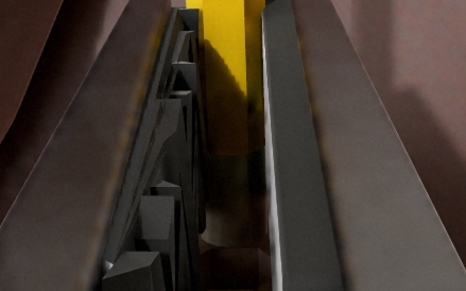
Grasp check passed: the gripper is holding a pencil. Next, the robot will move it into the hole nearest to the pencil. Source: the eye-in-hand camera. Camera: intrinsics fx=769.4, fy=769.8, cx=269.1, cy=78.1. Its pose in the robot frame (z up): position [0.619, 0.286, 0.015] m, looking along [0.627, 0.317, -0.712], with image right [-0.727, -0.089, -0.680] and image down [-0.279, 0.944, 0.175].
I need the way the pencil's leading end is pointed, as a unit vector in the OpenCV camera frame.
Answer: [0.03, 0.98, 0.21]
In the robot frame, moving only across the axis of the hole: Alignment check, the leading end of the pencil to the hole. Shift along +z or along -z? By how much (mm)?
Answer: 3 mm +z
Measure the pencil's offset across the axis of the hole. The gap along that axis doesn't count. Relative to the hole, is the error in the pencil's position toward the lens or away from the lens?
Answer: Away from the lens
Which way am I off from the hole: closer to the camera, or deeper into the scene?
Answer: Deeper into the scene.
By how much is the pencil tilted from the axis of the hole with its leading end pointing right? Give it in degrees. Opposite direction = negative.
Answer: 0
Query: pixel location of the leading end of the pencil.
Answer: (234, 233)
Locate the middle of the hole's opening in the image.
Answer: (231, 268)
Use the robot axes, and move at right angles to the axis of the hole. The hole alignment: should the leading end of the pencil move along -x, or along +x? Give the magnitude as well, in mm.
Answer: 3 mm -x
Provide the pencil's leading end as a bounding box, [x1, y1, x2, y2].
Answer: [201, 220, 267, 247]
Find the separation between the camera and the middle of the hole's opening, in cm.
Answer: 8.2 cm
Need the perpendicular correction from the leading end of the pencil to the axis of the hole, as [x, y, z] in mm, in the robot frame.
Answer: [-2.7, -0.4, 3.2]
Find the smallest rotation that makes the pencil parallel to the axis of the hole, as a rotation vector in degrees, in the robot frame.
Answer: [0, 0, -1]
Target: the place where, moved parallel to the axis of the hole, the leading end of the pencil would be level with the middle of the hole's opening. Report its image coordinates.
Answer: (234, 250)
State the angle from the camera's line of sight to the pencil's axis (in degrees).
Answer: 67
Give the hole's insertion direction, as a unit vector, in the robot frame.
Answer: [-0.15, 0.99, 0.00]
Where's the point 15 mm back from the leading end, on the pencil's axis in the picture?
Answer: (229, 98)
